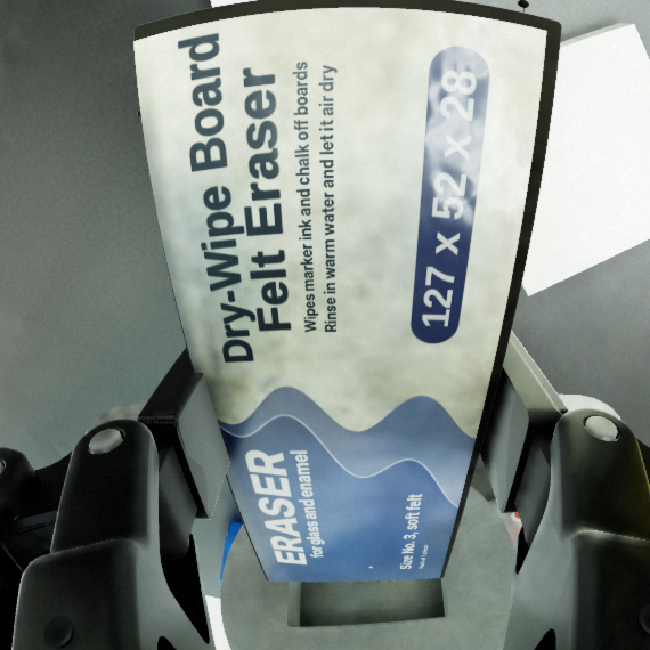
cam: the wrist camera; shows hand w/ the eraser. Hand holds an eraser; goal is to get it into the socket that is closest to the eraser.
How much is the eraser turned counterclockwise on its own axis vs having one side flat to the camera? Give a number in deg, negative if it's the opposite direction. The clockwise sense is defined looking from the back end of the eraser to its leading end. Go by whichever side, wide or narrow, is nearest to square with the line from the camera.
0
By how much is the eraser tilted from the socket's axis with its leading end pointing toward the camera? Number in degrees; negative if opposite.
4
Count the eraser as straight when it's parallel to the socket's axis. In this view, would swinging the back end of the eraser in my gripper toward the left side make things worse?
No
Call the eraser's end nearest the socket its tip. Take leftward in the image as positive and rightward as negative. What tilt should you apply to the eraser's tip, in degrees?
-8°
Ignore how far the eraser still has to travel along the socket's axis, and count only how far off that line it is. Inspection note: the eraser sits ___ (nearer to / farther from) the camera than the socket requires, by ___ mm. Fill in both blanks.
Farther from, 1.0 mm
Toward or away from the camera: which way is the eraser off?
Away from the camera
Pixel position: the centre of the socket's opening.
(365, 577)
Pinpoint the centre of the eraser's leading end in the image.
(355, 539)
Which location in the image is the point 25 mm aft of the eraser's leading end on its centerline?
(354, 489)
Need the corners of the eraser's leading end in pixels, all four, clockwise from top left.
(275, 500), (433, 498), (445, 579), (266, 582)
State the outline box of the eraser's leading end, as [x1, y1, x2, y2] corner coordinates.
[266, 498, 445, 582]
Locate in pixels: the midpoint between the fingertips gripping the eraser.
(353, 353)
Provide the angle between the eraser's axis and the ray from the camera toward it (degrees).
32
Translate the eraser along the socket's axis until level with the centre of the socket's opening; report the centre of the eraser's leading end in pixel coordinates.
(366, 575)
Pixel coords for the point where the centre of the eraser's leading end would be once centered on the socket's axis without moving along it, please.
(354, 542)
